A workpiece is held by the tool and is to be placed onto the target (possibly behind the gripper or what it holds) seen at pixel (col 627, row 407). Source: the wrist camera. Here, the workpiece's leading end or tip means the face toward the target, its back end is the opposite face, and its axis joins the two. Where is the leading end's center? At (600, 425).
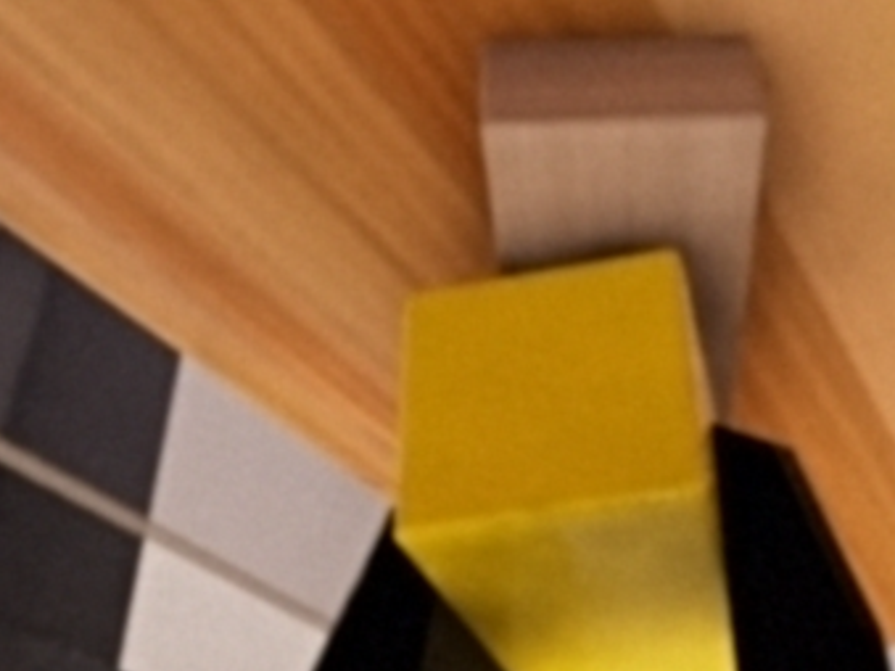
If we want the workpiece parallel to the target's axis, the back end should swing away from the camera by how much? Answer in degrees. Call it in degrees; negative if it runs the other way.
-4
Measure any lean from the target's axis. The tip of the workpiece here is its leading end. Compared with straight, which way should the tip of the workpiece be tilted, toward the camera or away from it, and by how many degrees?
Away from the camera, 4°
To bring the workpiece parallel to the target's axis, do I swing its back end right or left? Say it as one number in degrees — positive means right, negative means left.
1
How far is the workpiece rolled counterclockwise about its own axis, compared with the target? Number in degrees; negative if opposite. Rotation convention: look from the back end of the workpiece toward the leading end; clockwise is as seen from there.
11
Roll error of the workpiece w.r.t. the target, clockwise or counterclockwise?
Counterclockwise
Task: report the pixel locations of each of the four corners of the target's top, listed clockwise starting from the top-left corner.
(476, 125), (773, 115), (714, 570), (539, 584)
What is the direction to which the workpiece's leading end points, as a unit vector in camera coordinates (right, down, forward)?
[-0.10, -0.86, 0.51]
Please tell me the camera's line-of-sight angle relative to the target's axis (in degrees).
51°
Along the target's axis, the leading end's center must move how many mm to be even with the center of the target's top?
3 mm
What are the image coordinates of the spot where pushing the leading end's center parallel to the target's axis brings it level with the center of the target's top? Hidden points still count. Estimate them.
(599, 407)
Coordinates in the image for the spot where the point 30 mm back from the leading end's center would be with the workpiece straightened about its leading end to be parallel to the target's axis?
(618, 631)
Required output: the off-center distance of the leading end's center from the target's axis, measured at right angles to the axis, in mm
4 mm
